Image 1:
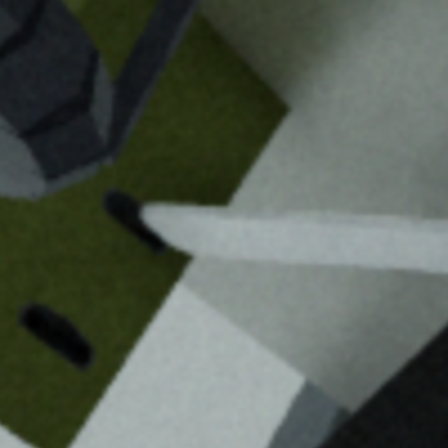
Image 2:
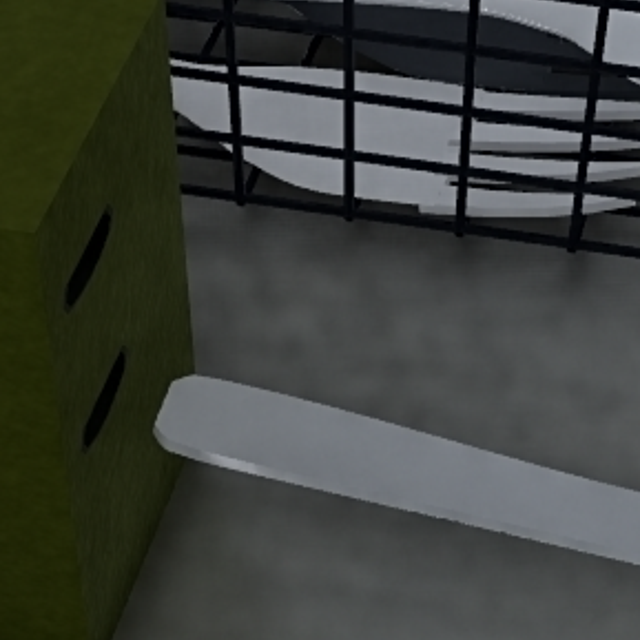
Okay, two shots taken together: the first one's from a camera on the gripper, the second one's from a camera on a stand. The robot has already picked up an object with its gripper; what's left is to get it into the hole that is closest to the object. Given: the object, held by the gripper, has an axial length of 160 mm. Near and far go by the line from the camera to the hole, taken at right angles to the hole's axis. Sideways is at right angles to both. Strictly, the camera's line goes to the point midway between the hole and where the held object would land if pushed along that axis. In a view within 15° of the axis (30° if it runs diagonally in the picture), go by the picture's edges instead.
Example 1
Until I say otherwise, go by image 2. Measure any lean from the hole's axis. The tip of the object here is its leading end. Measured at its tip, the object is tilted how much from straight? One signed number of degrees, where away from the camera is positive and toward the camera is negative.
-4.1°

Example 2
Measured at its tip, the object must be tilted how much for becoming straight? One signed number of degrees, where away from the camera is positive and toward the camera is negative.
+4.1°

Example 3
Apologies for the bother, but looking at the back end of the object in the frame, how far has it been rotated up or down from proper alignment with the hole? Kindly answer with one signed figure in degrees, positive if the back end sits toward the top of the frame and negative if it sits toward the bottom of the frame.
-4.7°

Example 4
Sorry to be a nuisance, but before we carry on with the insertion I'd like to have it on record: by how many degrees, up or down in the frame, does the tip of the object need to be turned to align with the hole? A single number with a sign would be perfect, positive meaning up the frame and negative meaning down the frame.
-4.7°
